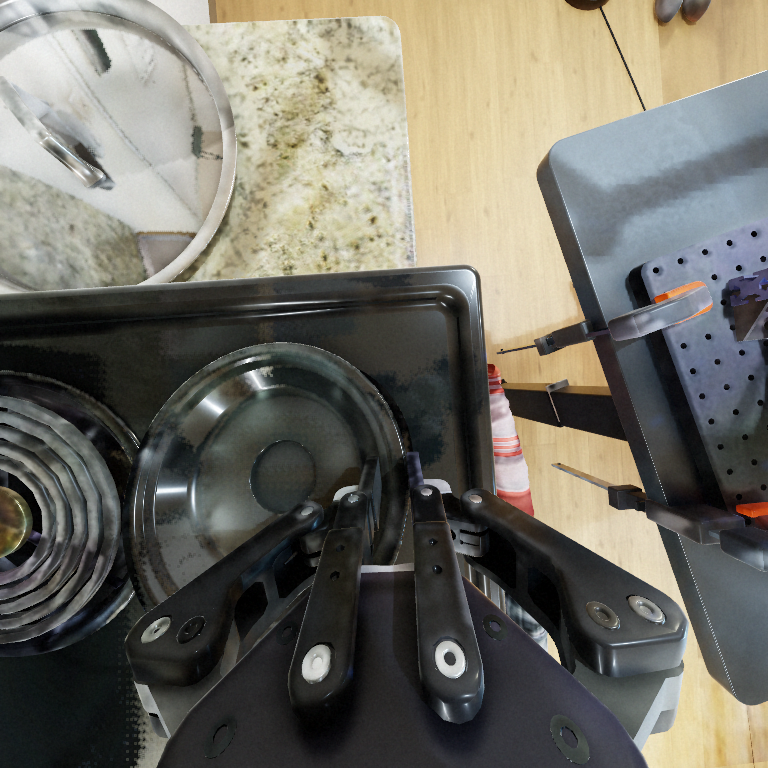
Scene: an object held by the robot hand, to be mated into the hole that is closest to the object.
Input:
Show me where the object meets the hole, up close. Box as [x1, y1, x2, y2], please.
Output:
[0, 310, 430, 740]
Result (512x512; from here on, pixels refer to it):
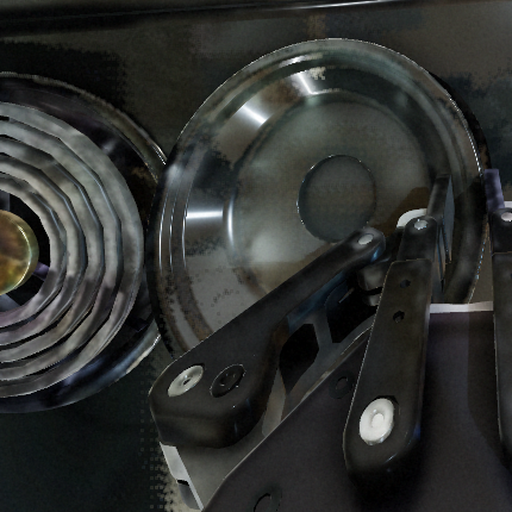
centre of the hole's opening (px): [369, 178]
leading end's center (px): [340, 196]
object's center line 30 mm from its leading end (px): [314, 199]
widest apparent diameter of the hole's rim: 247 px
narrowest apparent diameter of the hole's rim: 242 px
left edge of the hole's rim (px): [245, 179]
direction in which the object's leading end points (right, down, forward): [0.09, 0.29, 0.95]
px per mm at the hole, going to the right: 1.5
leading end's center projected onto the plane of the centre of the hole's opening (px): [349, 186]
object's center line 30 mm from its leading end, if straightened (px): [319, 217]
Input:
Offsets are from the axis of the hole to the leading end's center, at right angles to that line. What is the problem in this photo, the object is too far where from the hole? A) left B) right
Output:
A
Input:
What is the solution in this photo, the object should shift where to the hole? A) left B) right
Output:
B
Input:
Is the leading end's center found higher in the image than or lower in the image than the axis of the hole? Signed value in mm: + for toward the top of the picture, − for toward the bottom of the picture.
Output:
-5.9
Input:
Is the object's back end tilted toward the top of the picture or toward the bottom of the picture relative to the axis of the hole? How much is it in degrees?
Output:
up, 17°
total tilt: 19°
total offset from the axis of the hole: 15.1 mm
